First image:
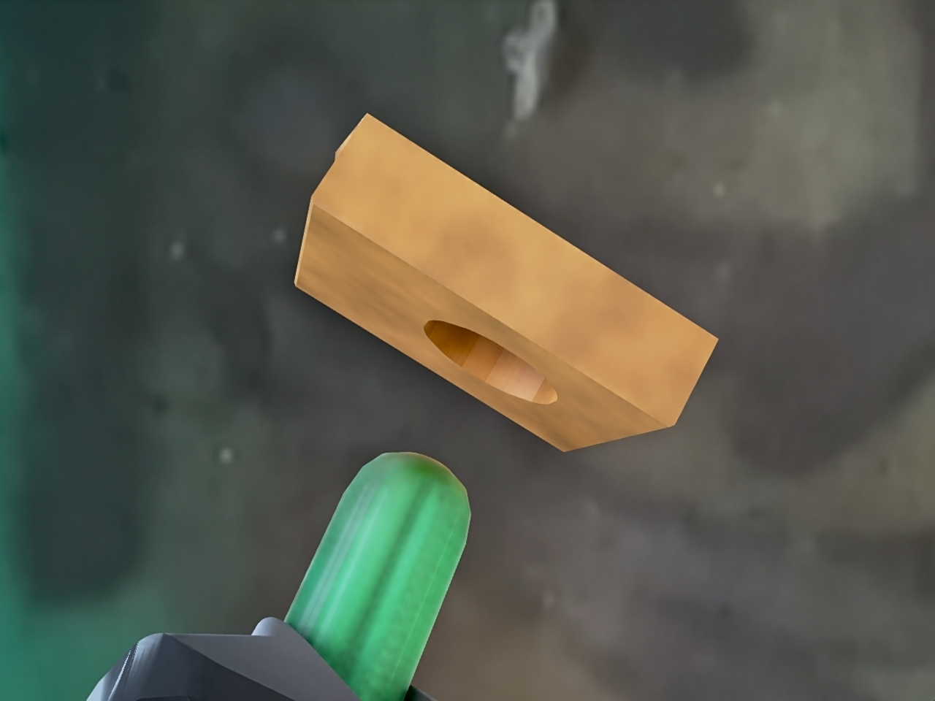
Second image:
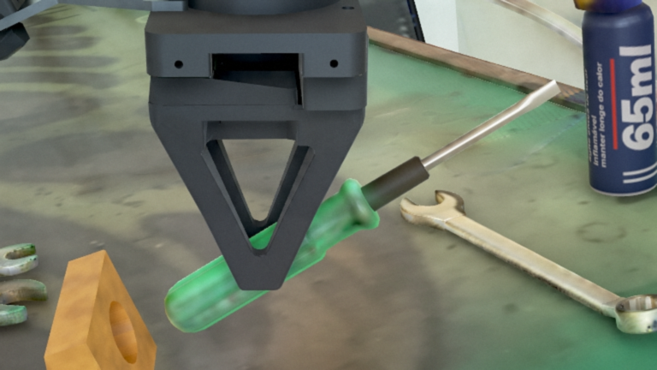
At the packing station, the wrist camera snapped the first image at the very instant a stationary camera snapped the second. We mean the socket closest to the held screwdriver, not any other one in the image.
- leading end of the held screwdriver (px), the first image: (428,463)
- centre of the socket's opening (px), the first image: (489,363)
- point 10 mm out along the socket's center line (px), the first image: (457,417)
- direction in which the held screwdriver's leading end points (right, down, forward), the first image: [0.36, -0.83, 0.43]
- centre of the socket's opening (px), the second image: (123,332)
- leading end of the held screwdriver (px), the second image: (170,318)
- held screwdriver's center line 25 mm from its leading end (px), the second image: (228,283)
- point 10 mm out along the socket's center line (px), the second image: (149,324)
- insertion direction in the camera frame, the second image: [-0.94, 0.31, 0.13]
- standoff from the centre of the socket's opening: 18.4 mm
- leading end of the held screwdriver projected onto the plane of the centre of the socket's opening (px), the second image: (123,333)
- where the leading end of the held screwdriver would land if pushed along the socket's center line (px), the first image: (486,362)
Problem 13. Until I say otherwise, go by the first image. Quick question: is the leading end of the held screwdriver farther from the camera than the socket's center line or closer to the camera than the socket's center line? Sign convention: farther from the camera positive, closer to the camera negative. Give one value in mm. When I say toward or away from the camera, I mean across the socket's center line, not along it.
0.1
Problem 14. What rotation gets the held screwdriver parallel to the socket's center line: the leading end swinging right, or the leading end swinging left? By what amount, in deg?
6° right
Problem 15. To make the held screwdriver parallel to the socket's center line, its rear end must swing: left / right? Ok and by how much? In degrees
6° left
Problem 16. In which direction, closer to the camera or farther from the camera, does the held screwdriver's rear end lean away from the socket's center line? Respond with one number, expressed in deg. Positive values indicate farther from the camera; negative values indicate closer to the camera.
-11
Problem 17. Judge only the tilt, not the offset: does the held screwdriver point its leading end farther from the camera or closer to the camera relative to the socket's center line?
farther
